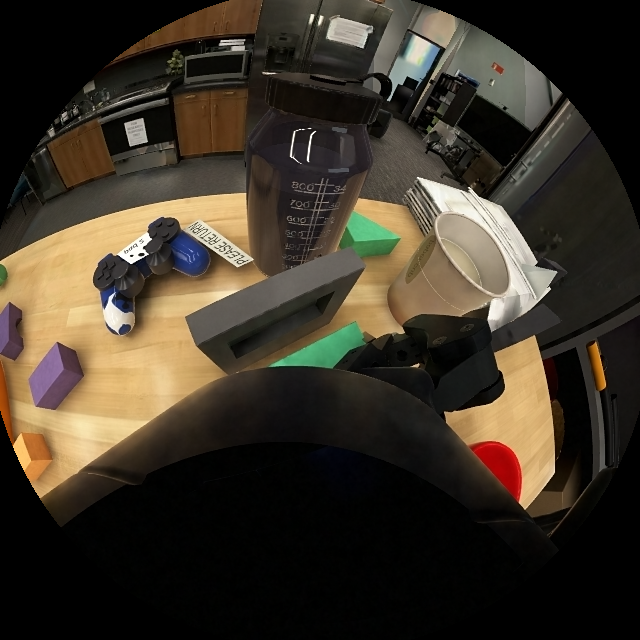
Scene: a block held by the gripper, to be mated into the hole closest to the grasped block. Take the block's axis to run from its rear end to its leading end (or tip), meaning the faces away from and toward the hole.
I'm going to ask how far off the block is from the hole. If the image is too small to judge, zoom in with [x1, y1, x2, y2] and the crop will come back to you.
[180, 180, 410, 410]
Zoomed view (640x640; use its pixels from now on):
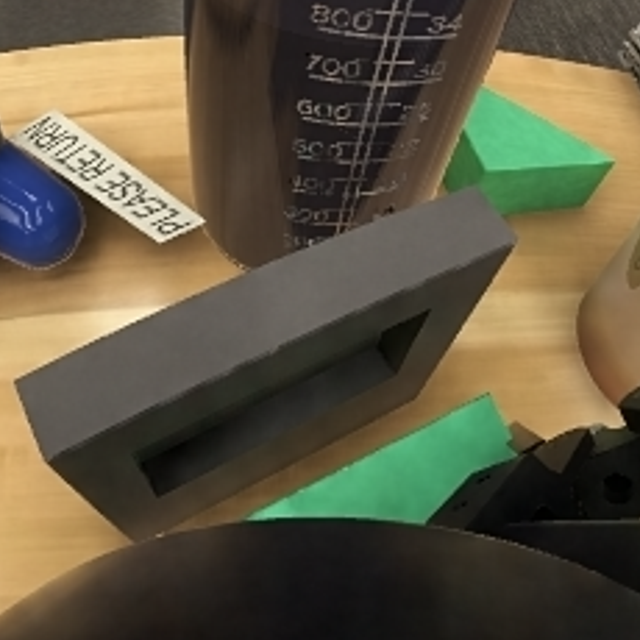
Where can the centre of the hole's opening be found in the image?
[285, 408]
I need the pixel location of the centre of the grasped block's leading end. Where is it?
[359, 465]
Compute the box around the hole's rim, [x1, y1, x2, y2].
[130, 307, 431, 498]
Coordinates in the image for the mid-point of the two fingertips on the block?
[394, 521]
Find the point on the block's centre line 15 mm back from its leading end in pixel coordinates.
[385, 518]
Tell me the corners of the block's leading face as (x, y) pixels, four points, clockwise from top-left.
[212, 532], [489, 391], [486, 406], [262, 520]
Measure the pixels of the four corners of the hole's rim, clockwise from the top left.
[130, 454], [431, 307], [395, 375], [157, 498]
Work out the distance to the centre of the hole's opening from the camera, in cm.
16.1 cm
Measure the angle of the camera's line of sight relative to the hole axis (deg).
73°
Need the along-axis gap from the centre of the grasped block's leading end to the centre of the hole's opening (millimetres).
21 mm
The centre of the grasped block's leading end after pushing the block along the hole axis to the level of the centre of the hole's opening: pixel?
[318, 398]
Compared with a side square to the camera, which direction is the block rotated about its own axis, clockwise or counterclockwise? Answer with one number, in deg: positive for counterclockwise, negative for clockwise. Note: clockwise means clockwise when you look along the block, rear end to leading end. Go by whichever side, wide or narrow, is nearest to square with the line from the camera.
+9
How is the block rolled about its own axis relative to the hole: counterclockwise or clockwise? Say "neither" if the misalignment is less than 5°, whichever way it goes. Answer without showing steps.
counterclockwise
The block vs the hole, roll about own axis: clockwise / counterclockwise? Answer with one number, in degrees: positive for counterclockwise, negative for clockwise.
+25
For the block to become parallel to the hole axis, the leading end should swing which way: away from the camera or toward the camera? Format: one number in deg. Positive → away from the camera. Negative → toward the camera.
+4
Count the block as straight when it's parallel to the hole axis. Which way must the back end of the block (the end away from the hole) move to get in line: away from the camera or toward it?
Toward it
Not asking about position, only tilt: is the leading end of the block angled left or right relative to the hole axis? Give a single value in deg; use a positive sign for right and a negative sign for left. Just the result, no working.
+5
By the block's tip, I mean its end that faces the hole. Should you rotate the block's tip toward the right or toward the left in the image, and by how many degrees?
Toward the left, 5°
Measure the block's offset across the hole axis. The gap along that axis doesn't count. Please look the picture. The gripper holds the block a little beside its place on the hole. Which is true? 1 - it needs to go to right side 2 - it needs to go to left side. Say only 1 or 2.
2
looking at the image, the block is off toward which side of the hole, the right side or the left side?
the right side
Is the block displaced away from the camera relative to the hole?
Yes
